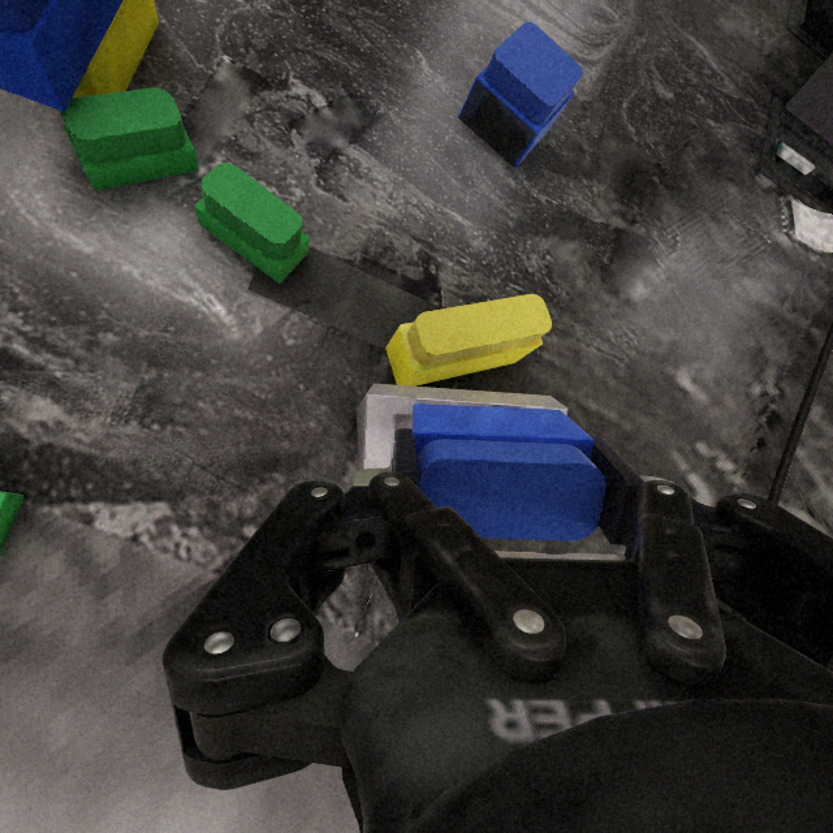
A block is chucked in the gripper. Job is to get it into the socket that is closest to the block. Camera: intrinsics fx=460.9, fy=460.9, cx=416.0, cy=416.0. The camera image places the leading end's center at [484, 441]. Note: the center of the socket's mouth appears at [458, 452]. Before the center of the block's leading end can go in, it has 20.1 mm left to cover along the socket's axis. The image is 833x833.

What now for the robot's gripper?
Swing the block's tail end 3.9° to the near side, pivoting on its leading end. Move the block 12.3 mm left and 7.8 mm to the far side. Then slide it straight in.
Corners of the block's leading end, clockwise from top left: [412, 403], [561, 409], [552, 477], [409, 472]
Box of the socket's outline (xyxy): [389, 413, 531, 490]
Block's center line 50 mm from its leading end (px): [507, 493]
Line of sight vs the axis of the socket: 17.8°
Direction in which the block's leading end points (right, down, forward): [-0.01, -0.28, 0.96]
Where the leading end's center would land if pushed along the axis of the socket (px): [479, 429]
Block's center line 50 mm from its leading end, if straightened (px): [502, 484]
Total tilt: 4.0°
